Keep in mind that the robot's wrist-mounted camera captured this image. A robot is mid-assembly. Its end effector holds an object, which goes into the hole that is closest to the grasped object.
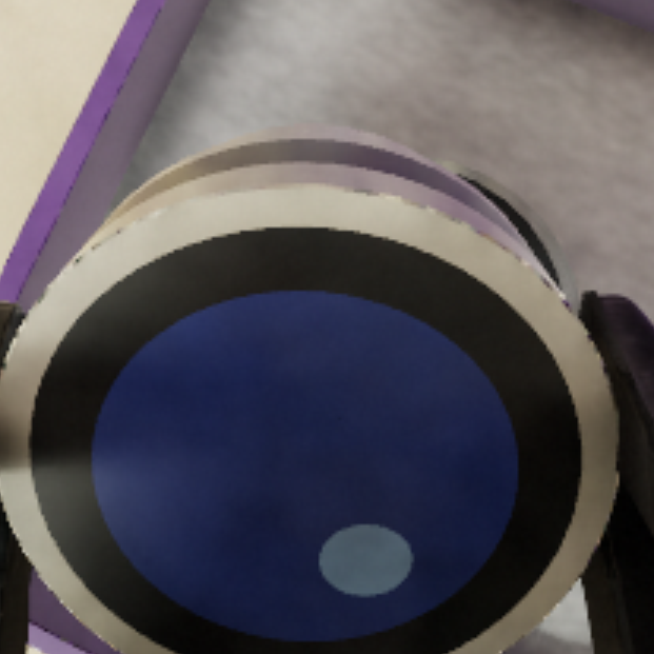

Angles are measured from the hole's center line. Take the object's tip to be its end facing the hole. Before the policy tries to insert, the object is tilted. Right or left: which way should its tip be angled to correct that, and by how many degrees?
Right, 2.2 degrees

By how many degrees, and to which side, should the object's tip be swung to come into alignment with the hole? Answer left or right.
2.2 degrees, right

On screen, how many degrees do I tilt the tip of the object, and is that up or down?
16.6°, down

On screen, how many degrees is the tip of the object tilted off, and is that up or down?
16.6°, up

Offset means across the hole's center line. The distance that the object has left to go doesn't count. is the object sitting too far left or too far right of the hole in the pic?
too far left

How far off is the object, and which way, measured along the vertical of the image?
5.3 mm toward the top

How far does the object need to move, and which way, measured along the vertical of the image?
5.3 mm toward the bottom
